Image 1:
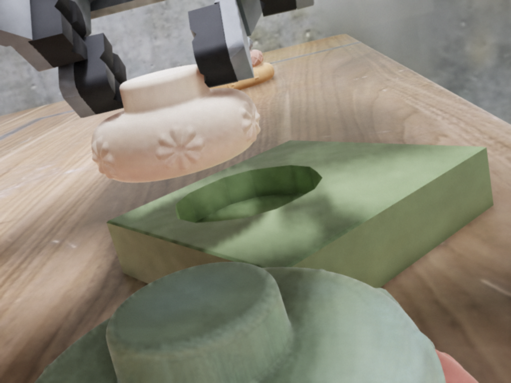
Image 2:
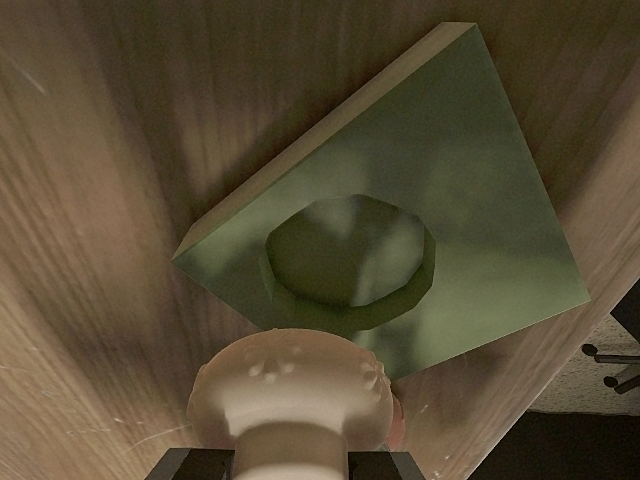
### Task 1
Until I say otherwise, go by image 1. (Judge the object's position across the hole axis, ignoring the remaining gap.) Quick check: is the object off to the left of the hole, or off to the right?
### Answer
It's off to the left.
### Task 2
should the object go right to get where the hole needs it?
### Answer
yes
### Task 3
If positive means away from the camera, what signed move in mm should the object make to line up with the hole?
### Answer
+18.6 mm
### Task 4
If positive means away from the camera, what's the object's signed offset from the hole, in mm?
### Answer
-18.6 mm
